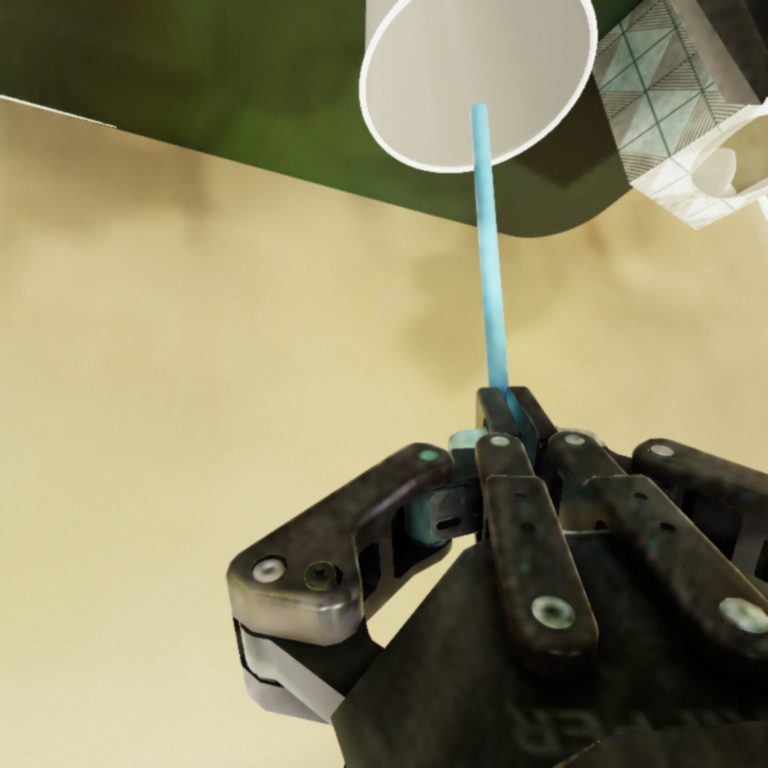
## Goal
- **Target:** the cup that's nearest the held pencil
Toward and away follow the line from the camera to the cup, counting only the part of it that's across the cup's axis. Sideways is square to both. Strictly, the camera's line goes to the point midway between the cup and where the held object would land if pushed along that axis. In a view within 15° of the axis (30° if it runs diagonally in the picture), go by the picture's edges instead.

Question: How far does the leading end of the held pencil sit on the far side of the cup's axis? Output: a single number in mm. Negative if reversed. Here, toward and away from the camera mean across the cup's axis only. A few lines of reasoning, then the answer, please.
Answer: Leading end at (478, 108), cup at (475, 87)
Gap along the axis ≈ 17.5 mm
Pushed straight in, it lands at (471, 77)
Its miss has a component of 11.4 px nearer to the camera
Scale that way ≈ 2.03 px/mm
Offset = 11.4 / 2.03 = 5.6 mm
Answer: -5.6

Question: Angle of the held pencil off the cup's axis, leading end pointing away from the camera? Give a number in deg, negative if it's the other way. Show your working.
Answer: If it were straight, the held pencil would be seen about 43° from end-on
It's seen about 46° from end-on
Its rear end leans 46 - 43 = 3° further from the camera, so its leading end points nearer to the camera
Answer: -3

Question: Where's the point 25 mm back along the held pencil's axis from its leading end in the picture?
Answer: (482, 160)

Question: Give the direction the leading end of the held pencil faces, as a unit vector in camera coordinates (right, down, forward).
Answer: [-0.01, -0.96, 0.28]
